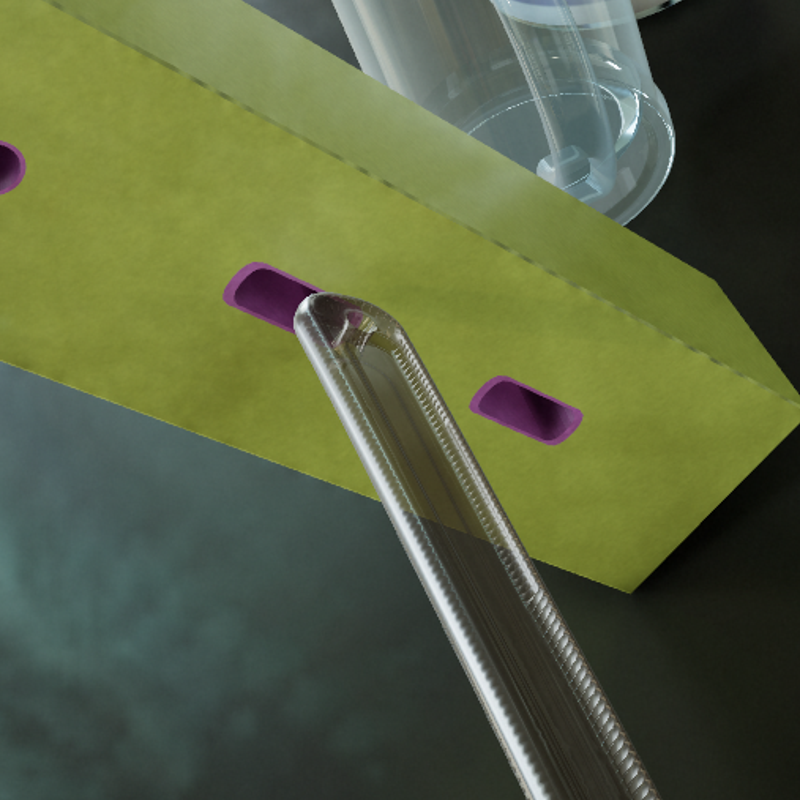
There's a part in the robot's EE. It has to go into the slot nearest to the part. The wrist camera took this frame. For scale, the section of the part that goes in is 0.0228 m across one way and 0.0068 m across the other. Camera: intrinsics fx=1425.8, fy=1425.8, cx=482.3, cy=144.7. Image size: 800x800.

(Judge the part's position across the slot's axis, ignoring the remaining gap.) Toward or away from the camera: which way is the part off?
Toward the camera
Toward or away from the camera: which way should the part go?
Away from the camera
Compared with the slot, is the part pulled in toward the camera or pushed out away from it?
Pulled in
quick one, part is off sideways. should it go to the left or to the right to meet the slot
to the left
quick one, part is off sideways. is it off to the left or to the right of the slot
to the right
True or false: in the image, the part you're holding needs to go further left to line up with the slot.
True
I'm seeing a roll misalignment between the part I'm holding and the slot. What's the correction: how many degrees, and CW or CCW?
12° CW
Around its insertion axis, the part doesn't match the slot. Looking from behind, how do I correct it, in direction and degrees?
Clockwise by 12°
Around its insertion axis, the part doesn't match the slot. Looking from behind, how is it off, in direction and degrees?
Counter-clockwise by 12°
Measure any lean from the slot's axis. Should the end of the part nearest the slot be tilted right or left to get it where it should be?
right
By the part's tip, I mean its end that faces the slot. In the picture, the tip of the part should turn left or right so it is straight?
right
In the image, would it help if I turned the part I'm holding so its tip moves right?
Yes
